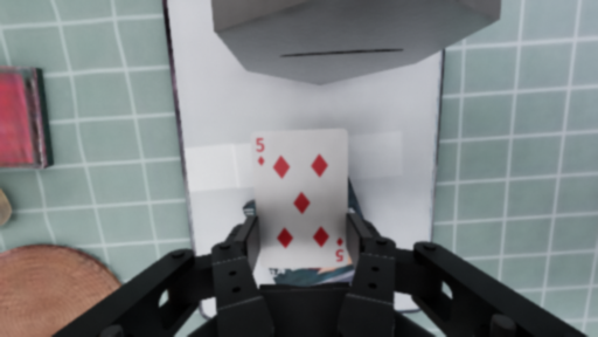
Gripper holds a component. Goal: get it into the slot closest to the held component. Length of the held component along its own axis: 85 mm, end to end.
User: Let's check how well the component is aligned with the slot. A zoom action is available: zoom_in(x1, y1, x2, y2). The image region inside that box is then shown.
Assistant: zoom_in(160, 10, 460, 310)
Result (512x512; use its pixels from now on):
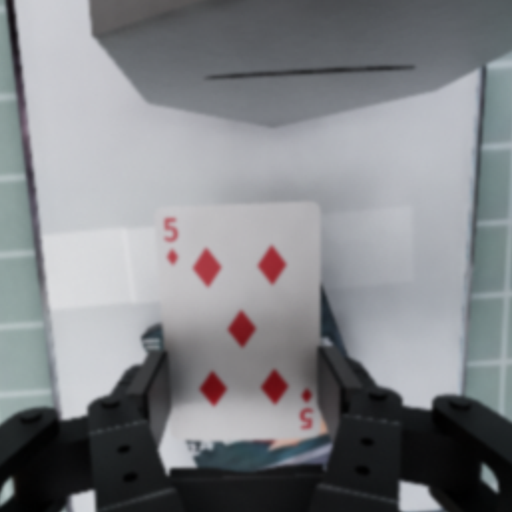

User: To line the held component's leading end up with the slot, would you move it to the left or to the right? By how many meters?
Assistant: 0.0231 m right

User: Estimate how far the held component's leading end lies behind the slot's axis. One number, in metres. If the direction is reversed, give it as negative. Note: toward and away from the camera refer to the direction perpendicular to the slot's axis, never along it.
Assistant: 0.0170

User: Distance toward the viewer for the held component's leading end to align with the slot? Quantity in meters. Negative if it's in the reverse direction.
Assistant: 0.0170

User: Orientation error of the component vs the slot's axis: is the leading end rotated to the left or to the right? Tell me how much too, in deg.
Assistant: 1° right
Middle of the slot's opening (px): [310, 71]
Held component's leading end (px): [237, 204]
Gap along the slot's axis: 0.0346 m
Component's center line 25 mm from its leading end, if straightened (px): [240, 278]
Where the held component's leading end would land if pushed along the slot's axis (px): [231, 93]
